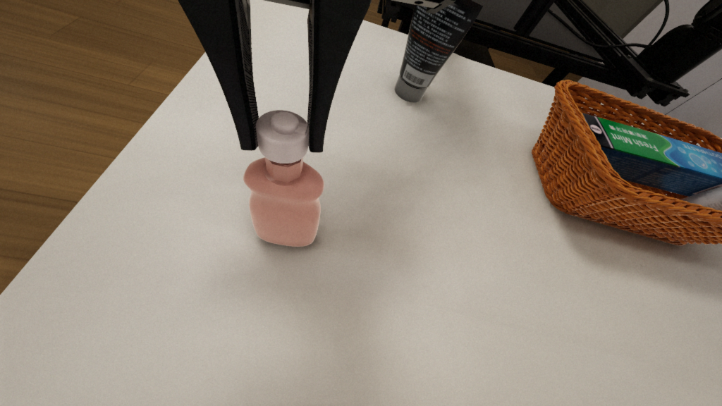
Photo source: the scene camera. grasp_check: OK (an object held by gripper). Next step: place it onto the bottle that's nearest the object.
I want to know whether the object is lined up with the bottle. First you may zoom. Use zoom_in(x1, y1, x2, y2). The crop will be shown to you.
zoom_in(230, 110, 330, 210)
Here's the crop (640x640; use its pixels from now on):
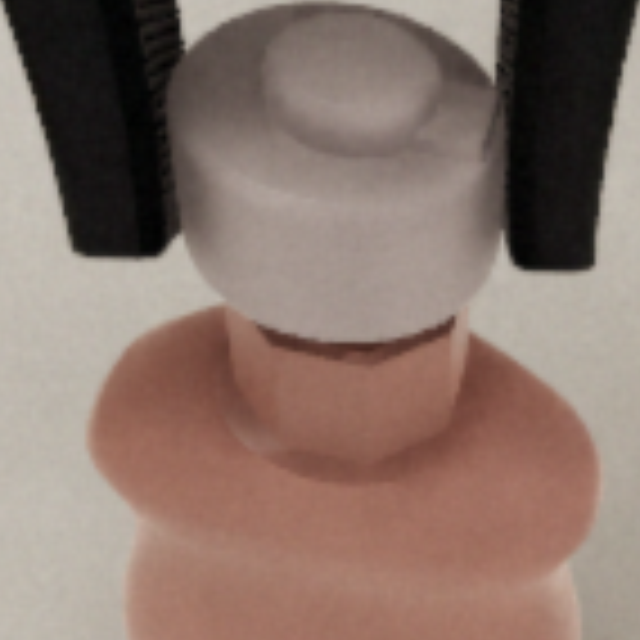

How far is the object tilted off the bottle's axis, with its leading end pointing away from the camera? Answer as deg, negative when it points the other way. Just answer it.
-2.9

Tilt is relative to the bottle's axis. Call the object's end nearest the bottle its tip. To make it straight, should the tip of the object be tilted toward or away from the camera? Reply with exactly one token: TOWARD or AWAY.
AWAY
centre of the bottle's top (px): (349, 273)
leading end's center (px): (345, 237)
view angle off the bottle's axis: 41.6 degrees

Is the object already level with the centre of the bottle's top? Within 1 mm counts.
yes
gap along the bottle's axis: 1.0 mm
